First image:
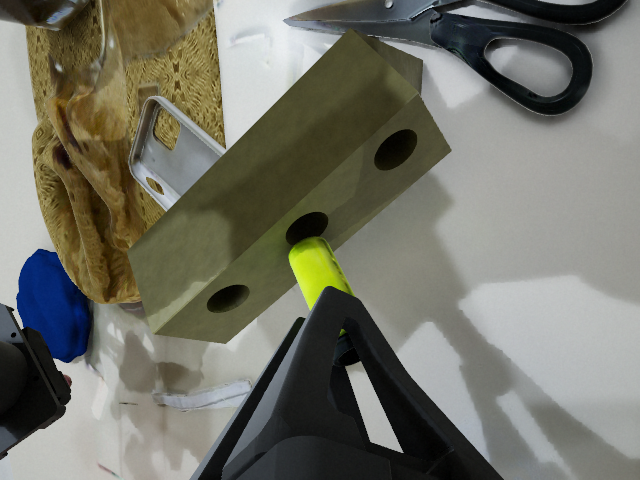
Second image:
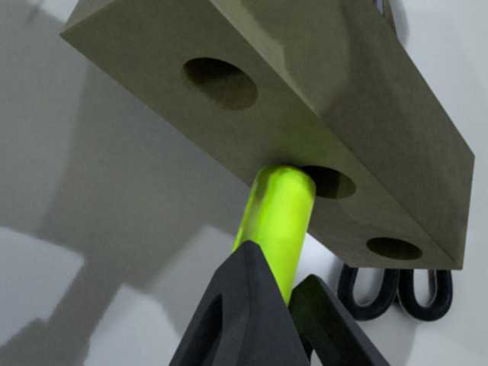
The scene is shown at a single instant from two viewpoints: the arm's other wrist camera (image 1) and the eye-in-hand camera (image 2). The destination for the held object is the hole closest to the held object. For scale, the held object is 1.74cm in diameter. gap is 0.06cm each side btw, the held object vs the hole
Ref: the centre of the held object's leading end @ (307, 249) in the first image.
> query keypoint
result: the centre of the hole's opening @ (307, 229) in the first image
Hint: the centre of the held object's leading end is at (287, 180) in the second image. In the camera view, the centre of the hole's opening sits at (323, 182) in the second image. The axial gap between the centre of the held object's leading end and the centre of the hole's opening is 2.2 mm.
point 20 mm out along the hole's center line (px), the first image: (331, 267)
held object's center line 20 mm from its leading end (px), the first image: (325, 288)
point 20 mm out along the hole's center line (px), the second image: (306, 247)
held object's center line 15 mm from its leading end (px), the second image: (273, 226)
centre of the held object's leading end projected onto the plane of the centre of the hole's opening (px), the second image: (289, 173)
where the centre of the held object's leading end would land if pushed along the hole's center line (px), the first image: (304, 245)
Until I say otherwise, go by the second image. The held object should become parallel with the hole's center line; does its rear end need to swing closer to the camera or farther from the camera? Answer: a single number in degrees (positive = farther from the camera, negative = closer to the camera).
6
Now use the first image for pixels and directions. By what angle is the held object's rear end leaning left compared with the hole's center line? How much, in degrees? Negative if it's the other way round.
5
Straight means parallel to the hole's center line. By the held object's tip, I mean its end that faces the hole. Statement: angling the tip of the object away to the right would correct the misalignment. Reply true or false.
false
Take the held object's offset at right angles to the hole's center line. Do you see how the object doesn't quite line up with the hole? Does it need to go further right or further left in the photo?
It needs to go further right.
